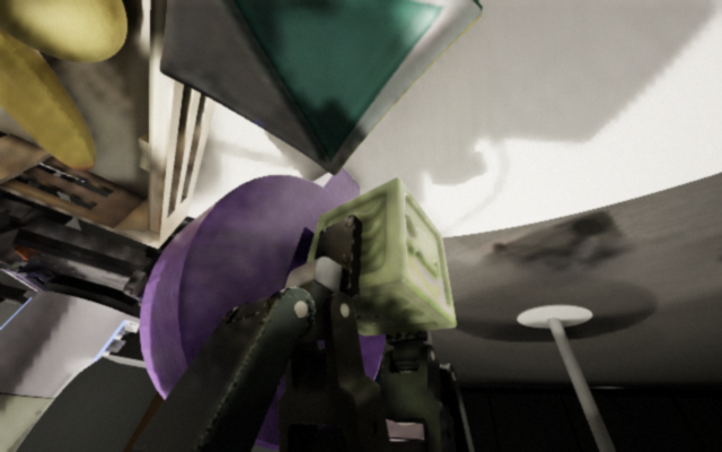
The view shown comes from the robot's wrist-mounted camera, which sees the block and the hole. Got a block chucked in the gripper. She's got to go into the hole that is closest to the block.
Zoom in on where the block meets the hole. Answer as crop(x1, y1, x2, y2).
crop(230, 140, 500, 410)
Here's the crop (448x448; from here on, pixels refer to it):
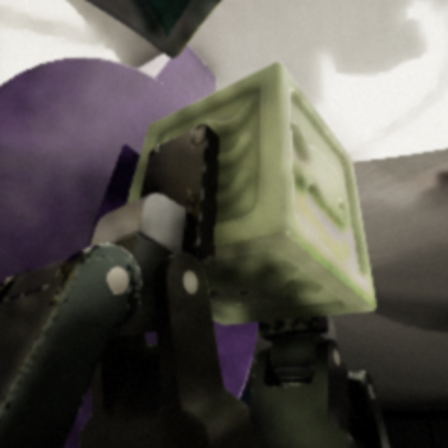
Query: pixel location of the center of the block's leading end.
(184, 223)
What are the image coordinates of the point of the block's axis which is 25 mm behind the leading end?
(242, 207)
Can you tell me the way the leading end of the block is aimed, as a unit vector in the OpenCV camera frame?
[-0.80, 0.32, 0.51]
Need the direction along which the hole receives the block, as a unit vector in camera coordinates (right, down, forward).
[-0.80, 0.31, 0.52]
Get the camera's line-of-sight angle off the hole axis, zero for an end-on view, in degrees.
46
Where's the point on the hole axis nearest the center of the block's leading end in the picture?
(186, 232)
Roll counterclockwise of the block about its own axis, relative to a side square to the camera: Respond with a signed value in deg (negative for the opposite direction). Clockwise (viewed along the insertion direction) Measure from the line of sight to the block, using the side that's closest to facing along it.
-35
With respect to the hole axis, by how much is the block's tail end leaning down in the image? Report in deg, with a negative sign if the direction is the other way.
-1
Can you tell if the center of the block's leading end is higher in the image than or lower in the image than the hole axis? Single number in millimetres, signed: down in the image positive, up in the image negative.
-3.2
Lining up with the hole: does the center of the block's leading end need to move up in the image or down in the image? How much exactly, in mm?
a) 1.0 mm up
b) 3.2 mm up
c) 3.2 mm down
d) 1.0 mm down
c
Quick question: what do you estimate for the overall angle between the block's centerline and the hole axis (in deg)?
1
